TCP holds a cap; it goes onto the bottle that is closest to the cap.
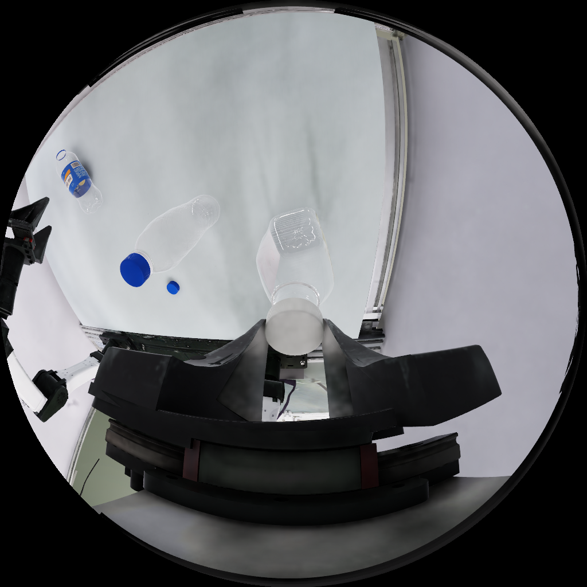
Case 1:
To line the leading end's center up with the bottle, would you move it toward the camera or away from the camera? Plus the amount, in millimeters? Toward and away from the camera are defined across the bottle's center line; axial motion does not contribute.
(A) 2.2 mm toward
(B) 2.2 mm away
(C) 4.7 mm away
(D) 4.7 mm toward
C
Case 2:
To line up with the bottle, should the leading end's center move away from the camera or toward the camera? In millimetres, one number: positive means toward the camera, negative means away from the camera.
-4.7
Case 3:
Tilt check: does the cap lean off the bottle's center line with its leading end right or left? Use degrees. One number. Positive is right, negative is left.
0
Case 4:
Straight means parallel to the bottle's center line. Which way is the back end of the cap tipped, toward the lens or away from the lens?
Toward the lens
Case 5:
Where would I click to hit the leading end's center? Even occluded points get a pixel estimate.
(294, 321)
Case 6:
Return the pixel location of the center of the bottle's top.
(295, 315)
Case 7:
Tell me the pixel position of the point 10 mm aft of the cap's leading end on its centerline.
(294, 330)
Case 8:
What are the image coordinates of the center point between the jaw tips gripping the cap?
(294, 318)
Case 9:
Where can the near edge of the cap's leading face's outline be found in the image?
(295, 297)
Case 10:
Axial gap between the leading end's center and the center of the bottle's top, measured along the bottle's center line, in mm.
12.9 mm
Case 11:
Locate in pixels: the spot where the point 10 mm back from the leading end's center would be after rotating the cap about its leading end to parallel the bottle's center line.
(294, 331)
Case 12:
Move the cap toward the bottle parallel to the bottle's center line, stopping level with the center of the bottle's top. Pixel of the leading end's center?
(295, 310)
